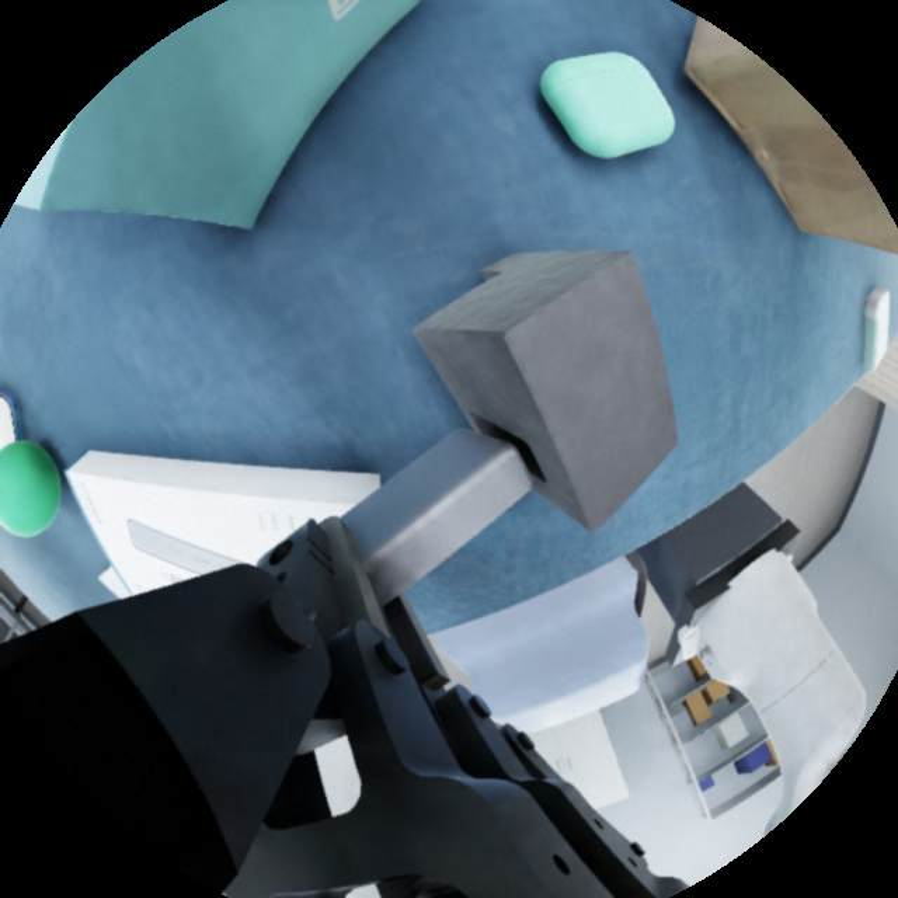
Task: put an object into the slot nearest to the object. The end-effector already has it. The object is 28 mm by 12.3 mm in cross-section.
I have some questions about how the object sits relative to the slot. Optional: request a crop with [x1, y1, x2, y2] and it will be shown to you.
[300, 360, 590, 650]
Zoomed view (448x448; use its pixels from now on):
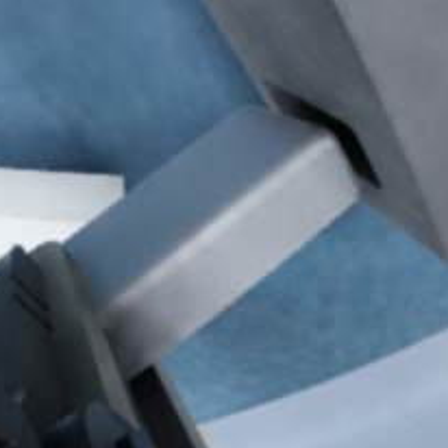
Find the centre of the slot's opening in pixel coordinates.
(316, 128)
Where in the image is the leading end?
(303, 140)
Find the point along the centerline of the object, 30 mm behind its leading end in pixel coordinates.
(150, 260)
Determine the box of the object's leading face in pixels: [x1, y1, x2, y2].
[249, 98, 370, 193]
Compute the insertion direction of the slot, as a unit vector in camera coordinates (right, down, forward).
[0.78, -0.61, 0.11]
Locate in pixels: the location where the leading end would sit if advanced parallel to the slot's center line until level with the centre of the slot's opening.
(317, 129)
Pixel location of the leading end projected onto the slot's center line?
(302, 140)
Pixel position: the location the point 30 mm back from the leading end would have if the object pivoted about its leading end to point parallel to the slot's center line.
(152, 259)
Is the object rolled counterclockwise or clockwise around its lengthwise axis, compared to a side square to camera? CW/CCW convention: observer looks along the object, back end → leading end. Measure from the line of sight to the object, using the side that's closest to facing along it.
clockwise
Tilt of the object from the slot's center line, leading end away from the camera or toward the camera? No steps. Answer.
away
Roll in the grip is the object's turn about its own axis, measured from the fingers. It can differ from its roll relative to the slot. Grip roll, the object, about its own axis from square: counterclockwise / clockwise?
counterclockwise
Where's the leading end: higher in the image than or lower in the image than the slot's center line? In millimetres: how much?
0 mm
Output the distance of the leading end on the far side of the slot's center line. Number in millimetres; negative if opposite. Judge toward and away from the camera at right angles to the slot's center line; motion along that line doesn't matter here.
0
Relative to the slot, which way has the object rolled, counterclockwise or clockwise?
counterclockwise
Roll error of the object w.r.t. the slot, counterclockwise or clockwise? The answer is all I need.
counterclockwise
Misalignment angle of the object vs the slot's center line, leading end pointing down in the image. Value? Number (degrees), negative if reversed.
0
